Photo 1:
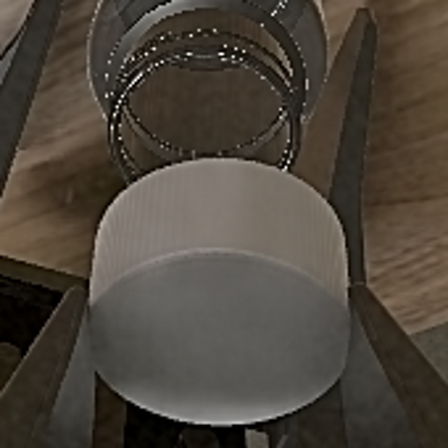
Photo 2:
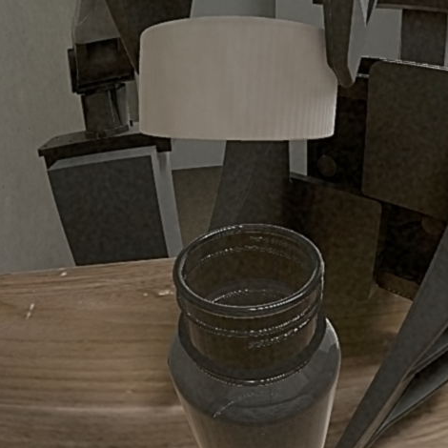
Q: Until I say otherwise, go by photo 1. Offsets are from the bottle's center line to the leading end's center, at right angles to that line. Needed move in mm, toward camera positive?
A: 4 mm

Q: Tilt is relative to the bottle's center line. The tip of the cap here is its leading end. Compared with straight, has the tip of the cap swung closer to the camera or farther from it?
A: closer

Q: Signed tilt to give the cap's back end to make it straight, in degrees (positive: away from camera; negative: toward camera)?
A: -9.0°

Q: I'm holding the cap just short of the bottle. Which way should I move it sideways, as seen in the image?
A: Left.
